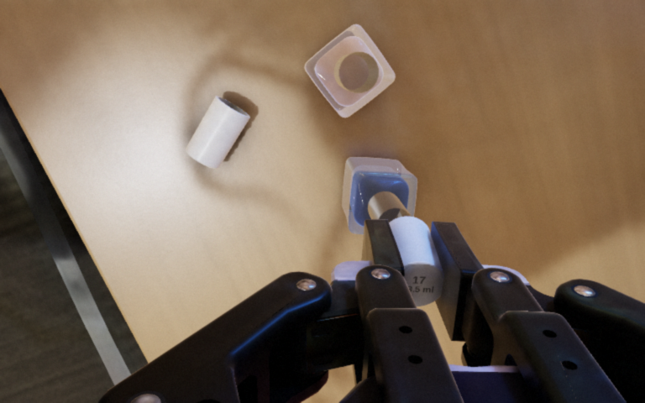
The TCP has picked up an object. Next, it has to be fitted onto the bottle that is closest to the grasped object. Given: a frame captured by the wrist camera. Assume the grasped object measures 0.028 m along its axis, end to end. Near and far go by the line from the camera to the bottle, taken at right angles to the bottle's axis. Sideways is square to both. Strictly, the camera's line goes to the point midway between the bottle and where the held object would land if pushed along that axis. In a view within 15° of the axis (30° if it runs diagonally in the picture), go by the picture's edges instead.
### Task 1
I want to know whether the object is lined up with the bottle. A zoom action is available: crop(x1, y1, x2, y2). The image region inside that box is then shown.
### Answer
crop(320, 140, 460, 280)
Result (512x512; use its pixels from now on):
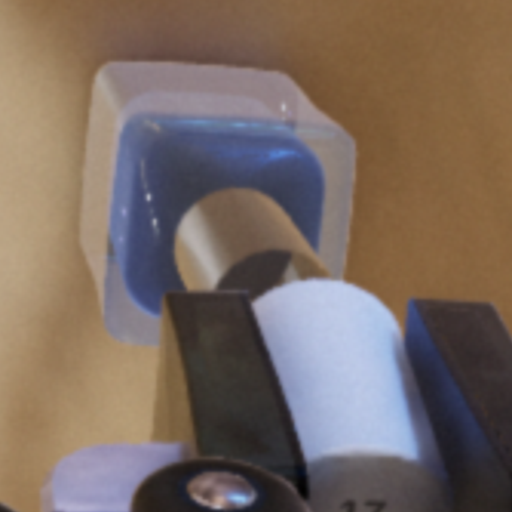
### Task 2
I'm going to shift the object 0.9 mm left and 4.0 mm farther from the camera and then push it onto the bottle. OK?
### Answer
Not yet. That move goes the wrong way. Tilt the object's back end 9 deg right and 9 deg closer to the camera, pivoting on its leading end. Move the object 0.9 mm left and 4.0 mm closer to the camera. Then guide it straight on.
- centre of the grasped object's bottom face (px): (312, 358)
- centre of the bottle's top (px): (274, 314)
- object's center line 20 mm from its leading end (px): (344, 481)
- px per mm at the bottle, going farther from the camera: 9.9
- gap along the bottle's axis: 4.6 mm
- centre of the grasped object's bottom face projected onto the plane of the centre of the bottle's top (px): (302, 343)
